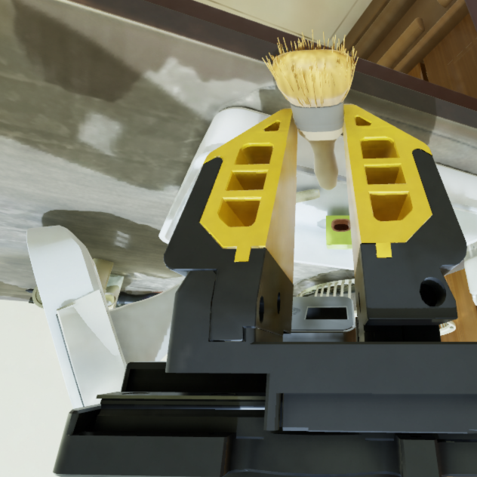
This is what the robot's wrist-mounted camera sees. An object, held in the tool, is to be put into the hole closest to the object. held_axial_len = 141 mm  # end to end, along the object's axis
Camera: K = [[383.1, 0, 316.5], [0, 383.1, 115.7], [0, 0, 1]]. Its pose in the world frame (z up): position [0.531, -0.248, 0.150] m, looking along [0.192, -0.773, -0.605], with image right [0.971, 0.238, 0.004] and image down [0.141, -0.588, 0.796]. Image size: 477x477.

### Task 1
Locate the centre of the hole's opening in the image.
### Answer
[341, 225]
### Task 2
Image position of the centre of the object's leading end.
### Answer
[328, 186]
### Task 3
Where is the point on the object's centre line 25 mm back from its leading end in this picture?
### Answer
[326, 174]
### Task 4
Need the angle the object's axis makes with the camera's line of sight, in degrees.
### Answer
15.0
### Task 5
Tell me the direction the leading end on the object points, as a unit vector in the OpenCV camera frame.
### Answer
[0.06, 0.43, 0.90]
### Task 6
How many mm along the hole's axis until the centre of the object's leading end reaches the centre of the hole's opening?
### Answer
Can't tell exactly from nearly end-on: roughly 104 to 141 mm. A side view would settle it.
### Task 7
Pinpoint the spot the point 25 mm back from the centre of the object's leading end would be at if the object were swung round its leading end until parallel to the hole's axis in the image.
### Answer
[327, 175]
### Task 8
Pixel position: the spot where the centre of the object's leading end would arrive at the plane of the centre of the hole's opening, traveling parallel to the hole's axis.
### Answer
[331, 222]
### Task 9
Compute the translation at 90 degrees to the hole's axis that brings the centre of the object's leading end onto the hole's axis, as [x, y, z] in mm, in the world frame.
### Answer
[8.1, 1.9, 2.6]
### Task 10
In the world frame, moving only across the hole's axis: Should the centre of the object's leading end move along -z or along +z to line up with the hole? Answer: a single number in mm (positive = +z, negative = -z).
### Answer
2.6
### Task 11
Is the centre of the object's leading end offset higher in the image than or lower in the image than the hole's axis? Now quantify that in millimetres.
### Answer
2.5 mm higher
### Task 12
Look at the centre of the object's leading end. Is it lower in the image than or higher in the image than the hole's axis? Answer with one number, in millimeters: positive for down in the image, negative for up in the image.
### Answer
-2.5
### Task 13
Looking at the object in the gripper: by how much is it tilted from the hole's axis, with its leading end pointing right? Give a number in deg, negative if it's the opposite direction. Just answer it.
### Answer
0.7
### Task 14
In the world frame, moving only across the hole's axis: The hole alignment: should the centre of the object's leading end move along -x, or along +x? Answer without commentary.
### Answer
+x
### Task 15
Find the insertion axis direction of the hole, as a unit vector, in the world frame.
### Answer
[0.28, -0.93, -0.22]
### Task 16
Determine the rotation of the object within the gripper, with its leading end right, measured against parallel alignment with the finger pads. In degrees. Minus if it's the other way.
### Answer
0.1
